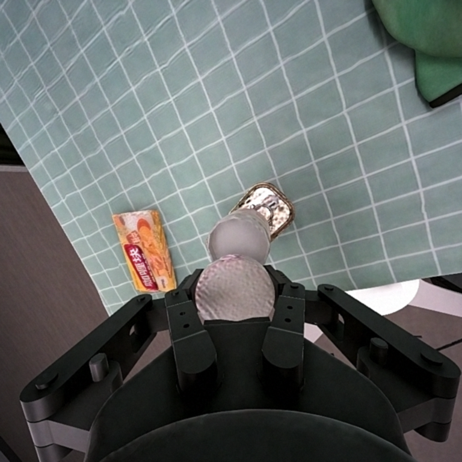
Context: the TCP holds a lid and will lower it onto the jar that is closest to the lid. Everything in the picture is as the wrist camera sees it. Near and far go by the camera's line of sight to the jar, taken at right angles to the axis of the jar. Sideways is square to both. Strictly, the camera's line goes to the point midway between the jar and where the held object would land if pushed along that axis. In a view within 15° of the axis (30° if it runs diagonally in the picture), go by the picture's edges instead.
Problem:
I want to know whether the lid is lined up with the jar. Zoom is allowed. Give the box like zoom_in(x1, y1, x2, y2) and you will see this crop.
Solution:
zoom_in(120, 180, 330, 390)
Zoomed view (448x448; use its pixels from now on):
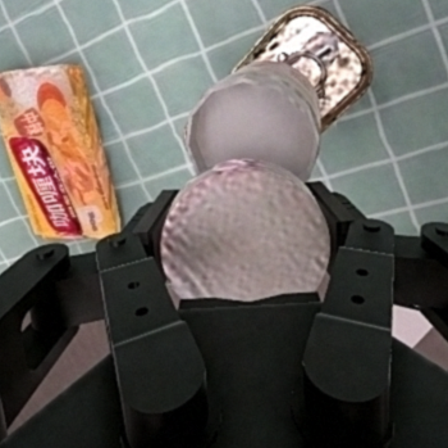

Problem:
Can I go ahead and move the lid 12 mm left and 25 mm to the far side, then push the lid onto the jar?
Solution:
No. That move goes the wrong way. Swing the lid's rear end 11.3° left and 11.0° to the far side, pivoting on its leading end. Move the lid 12 mm left and 25 mm to the near side. Then slide it straight on.

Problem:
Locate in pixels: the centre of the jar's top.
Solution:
x=248, y=145

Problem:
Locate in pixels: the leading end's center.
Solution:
x=244, y=234

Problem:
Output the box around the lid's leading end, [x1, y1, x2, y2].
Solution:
[166, 158, 323, 304]

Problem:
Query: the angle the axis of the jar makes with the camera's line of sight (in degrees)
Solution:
24.6

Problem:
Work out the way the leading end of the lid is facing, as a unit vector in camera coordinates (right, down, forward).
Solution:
[-0.01, -0.18, 0.98]

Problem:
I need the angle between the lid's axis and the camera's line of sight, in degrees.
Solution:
28.7

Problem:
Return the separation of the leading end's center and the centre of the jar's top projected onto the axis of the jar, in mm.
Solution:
13

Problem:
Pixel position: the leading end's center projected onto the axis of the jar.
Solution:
x=240, y=159

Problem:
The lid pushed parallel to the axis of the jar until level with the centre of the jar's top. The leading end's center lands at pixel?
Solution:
x=252, y=214

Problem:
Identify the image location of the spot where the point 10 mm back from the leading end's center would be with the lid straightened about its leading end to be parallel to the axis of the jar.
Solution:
x=237, y=252

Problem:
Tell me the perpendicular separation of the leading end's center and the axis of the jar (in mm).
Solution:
28
